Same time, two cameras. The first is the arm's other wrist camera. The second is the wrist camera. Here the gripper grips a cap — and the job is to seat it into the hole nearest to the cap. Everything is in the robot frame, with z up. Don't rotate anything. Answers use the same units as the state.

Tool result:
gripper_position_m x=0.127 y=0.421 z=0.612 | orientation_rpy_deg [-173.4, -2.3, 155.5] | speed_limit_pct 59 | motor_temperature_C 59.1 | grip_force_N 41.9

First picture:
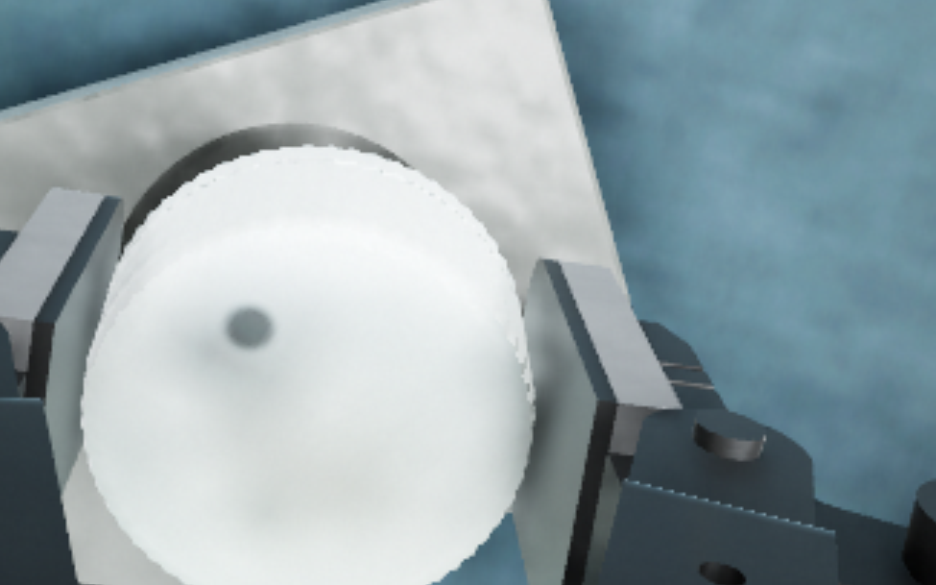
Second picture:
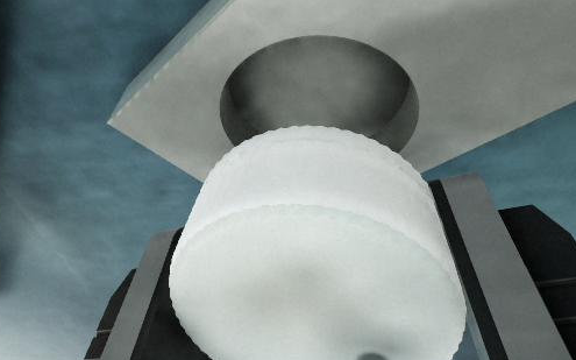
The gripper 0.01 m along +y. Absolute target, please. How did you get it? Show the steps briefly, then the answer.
Now at x=0.127 y=0.421 z=0.612
Move by x=0.000 y=0.010 z=0.000
x: 0.127 + 0.000 = 0.127
y: 0.421 + 0.010 = 0.431
z: 0.612 + 0.000 = 0.612
Answer: x=0.127 y=0.431 z=0.612
